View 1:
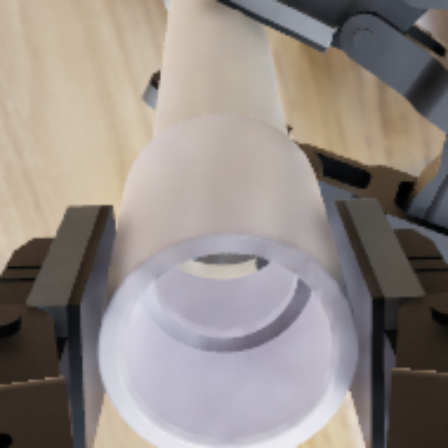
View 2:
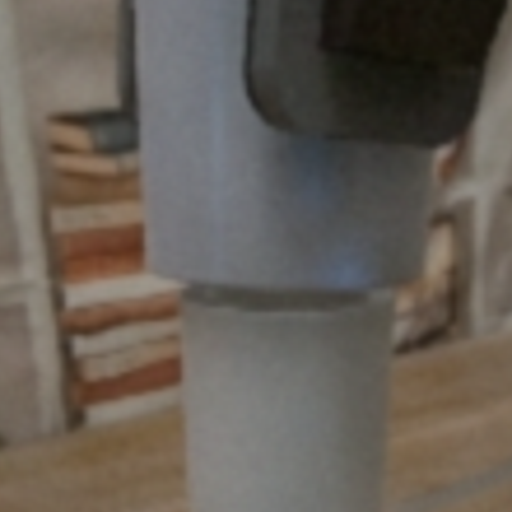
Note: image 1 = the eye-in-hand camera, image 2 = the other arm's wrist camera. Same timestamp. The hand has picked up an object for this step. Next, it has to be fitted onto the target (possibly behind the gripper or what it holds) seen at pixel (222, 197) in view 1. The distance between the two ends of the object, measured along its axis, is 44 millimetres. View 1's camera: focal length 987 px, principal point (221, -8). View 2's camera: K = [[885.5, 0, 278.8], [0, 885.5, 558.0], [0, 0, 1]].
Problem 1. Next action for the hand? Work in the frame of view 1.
It's lined up and straight, so slide it straight on.
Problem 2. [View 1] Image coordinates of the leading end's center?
(221, 204)
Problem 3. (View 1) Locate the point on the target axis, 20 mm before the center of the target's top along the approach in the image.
(224, 257)
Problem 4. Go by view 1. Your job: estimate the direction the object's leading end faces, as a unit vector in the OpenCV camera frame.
[-0.02, -0.23, 0.97]
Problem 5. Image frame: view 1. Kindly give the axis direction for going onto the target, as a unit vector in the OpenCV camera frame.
[-0.02, -0.26, 0.97]
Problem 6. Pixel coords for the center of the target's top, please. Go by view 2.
(286, 289)
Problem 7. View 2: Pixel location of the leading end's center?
(285, 270)
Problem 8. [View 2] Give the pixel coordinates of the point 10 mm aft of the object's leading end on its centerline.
(287, 181)
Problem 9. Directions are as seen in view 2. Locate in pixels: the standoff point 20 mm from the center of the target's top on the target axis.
(286, 108)
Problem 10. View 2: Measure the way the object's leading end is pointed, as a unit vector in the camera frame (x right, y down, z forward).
[-0.02, 0.90, 0.43]
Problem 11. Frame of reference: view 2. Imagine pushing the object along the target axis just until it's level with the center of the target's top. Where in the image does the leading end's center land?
(285, 289)
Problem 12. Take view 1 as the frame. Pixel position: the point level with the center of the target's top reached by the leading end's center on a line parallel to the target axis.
(221, 198)
